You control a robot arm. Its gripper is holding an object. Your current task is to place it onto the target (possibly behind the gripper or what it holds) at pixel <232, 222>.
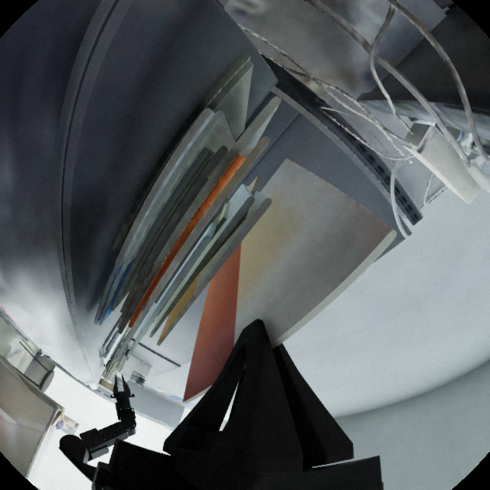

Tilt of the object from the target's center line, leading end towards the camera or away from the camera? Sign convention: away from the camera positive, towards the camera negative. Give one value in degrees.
-2

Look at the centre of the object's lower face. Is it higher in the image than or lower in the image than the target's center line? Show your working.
Leading end at (250, 244), target at (232, 222)
Gap along the axis ≈ 22.8 mm
Pushed straight on, it lands at (230, 230)
Its miss has a component of 7.9 px down in the image
Scale that way ≈ 1.02 px/mm
Offset = 7.9 / 1.02 = 7.7 mm
So: lower

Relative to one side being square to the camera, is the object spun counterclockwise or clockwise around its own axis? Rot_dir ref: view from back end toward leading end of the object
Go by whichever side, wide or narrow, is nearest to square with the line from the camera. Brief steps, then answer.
Across its leading end, its midline runs from (205, 299) to (309, 171)
Square to the camera, that would run from (203, 317) to (296, 171)
So it's rolled about 23° counterclockwise
So: counterclockwise

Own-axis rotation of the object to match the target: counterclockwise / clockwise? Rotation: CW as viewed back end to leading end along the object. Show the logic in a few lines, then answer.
Across its leading end, its midline runs from (205, 299) to (309, 171)
Matched to the target, that would run from (203, 308) to (304, 169)
So it's rolled about 10° counterclockwise
So: clockwise
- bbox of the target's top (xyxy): [195, 187, 273, 301]
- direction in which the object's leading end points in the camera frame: [-0.82, -0.52, -0.25]
